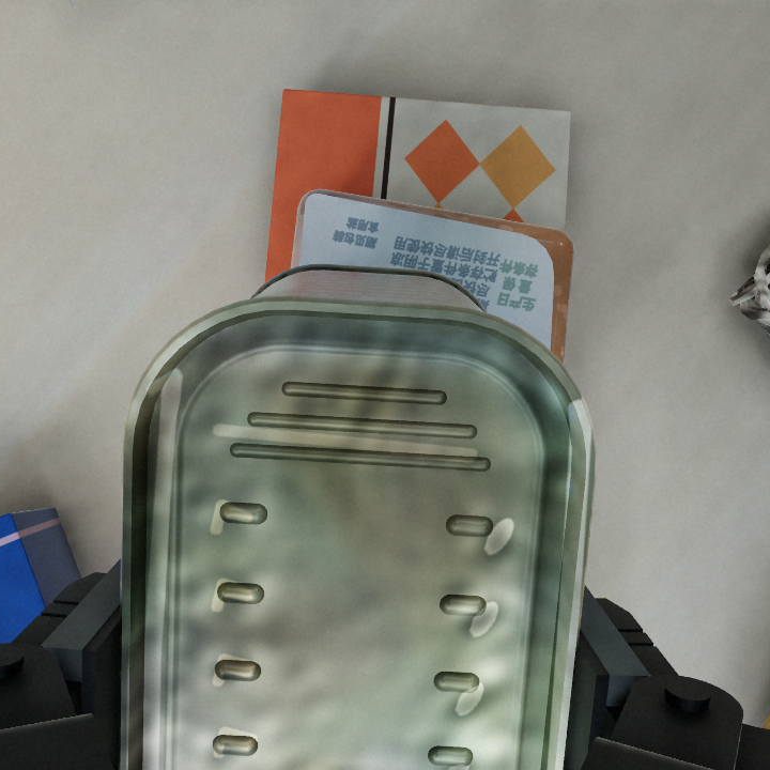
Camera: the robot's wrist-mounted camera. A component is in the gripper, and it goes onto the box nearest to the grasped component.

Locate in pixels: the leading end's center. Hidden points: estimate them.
[357, 502]

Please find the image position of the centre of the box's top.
[398, 489]

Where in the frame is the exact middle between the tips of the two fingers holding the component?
[350, 618]

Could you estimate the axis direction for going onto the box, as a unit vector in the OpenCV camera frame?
[-0.02, 0.08, 1.00]

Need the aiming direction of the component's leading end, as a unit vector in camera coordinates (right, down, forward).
[-0.01, -0.20, 0.98]

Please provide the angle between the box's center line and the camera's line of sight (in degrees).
3

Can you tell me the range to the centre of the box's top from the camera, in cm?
29.0 cm

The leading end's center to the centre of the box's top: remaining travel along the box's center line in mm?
Hard to tell from nearly end-on: probably 73 to 103 mm. A look from the side would help.

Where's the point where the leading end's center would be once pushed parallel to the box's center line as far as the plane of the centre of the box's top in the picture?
[359, 490]

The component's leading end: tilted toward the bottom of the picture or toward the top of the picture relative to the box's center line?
up

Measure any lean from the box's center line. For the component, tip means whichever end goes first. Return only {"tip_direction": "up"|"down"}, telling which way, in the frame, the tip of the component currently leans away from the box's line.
{"tip_direction": "up"}

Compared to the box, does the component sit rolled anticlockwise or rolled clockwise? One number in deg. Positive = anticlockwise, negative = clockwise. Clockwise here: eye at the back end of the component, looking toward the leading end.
1

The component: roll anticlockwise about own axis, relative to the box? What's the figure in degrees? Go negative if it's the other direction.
1

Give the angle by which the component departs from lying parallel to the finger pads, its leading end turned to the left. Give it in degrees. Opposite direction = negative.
0

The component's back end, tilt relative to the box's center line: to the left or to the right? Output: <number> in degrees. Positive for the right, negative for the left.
-1
